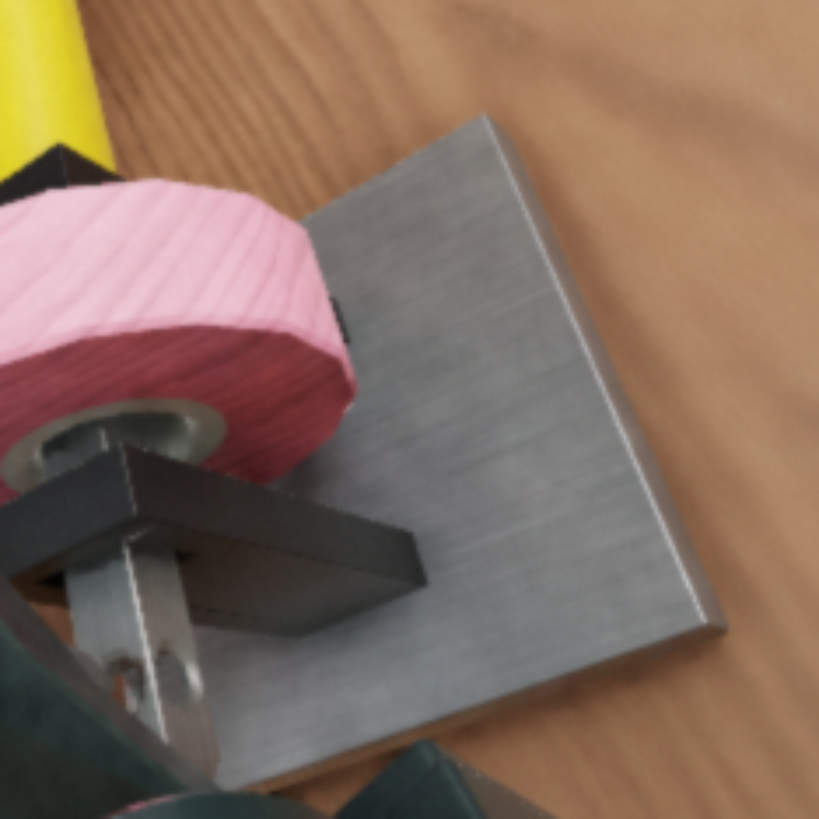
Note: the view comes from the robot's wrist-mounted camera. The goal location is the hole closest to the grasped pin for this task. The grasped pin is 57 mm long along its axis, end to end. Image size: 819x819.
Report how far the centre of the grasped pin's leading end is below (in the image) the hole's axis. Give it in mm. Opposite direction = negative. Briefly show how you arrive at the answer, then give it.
Leading end at (108, 688), hole at (117, 687)
Gap along the axis ≈ 2.7 mm
Pushed straight in, it lands at (122, 689)
Its miss has a component of 1.7 px down in the image
Scale that way ≈ 8.58 px/mm
Offset = 1.7 / 8.58 = 0.2 mm
=> 0.2
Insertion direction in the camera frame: [0.57, 0.30, 0.76]
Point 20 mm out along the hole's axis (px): (3, 680)
